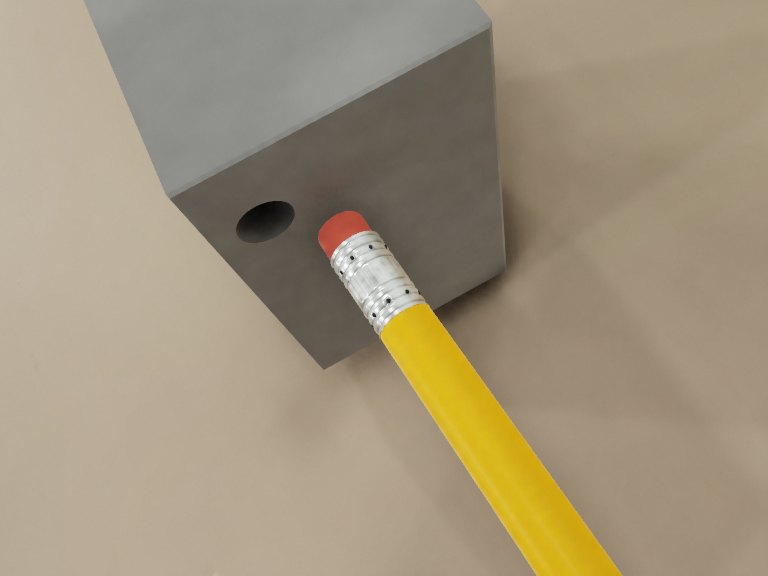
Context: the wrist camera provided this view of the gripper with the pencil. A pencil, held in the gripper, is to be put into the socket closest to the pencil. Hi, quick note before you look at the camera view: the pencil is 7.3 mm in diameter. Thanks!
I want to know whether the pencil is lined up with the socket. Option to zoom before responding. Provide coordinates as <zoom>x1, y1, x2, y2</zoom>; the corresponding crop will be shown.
<zoom>190, 60, 590, 460</zoom>
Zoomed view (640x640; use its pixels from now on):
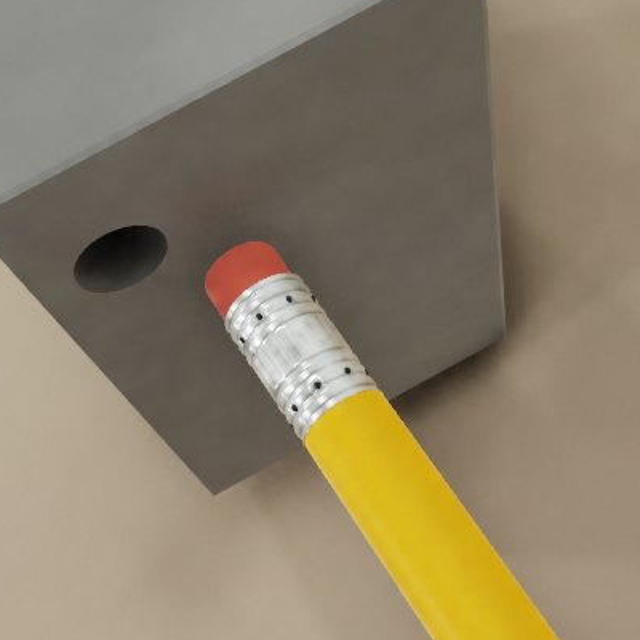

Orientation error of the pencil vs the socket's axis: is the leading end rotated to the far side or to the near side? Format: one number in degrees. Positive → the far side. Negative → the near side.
0

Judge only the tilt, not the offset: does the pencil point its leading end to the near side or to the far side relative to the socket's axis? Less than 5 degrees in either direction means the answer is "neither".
neither

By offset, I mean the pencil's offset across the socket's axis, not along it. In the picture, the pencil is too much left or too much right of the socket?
Too much right

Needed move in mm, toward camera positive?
-0.7 mm

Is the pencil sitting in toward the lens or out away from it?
in

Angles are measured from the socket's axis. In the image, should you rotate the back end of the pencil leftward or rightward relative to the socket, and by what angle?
Leftward, 5°

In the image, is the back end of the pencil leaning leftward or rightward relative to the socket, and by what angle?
Rightward, 5°

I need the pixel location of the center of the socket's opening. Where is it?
(121, 260)

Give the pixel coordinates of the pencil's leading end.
(237, 266)

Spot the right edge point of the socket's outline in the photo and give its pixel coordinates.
(165, 237)

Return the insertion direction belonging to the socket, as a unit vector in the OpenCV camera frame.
[-0.44, -0.78, 0.43]

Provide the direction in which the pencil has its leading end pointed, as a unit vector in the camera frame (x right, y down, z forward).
[-0.51, -0.74, 0.43]

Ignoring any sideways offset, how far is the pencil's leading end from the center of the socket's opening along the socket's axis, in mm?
6.3 mm

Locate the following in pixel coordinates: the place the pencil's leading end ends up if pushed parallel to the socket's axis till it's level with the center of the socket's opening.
(206, 211)

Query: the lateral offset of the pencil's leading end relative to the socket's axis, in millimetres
8.3 mm
